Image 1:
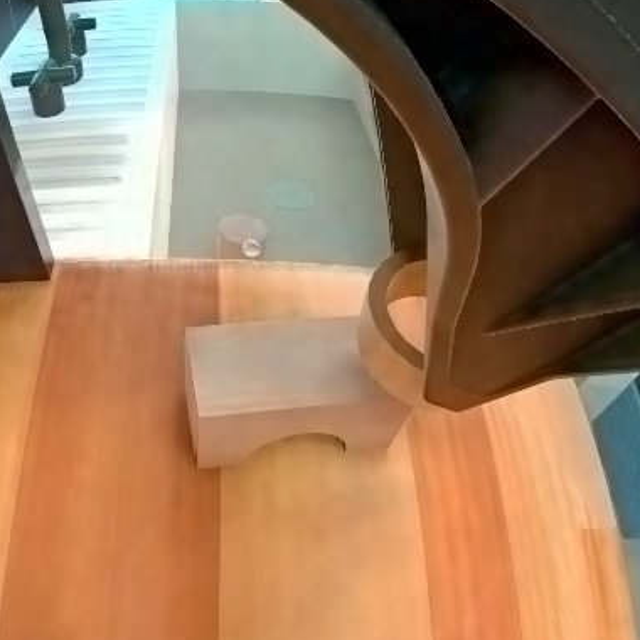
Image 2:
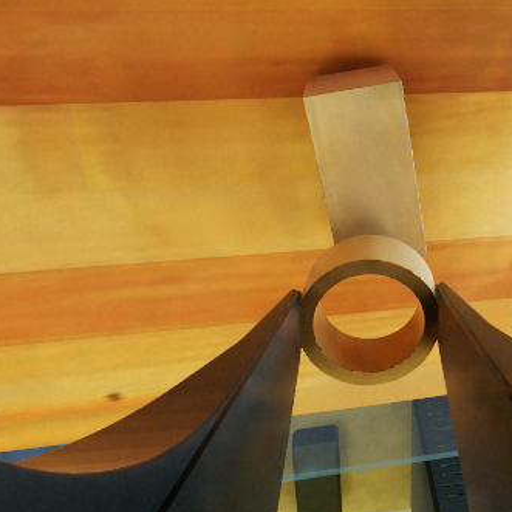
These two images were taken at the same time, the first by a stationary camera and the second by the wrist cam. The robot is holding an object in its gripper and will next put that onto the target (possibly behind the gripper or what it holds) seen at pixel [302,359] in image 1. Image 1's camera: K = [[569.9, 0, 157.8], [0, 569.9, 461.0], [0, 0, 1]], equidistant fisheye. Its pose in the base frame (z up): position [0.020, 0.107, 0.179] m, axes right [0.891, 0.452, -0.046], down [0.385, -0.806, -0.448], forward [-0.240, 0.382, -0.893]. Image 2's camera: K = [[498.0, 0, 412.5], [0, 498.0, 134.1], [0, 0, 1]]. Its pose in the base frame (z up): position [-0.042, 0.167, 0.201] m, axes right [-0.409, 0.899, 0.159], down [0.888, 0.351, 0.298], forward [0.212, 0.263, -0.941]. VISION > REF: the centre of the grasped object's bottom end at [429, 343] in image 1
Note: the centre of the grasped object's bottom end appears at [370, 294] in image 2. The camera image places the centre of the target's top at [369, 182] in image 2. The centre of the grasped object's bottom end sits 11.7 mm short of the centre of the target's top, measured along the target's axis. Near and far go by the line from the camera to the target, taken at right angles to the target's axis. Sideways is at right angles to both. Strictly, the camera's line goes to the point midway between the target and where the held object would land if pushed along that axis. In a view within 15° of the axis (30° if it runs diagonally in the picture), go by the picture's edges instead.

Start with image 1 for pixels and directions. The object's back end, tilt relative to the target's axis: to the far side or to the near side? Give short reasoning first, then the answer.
If it were straight, the object would be seen about 45° from end-on
It's seen about 39° from end-on
Its back end leans 45 - 39 = 6° to the near side, so its leading end points to the far side
So: Near side
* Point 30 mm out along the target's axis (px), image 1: [323, 280]
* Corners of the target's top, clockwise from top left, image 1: [183, 326], [388, 312], [421, 396], [197, 417]
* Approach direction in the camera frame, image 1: [0.05, 0.45, 0.89]
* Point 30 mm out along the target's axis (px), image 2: [379, 228]
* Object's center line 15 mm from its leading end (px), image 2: [369, 324]
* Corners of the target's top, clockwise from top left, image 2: [302, 96], [402, 79], [428, 256], [340, 275]
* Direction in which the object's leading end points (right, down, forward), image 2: [-0.07, -0.24, 0.97]
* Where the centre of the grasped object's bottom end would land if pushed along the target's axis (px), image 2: [367, 273]
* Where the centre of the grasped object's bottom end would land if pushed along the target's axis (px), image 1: [415, 370]
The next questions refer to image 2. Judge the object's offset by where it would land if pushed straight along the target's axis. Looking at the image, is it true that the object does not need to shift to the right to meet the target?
No
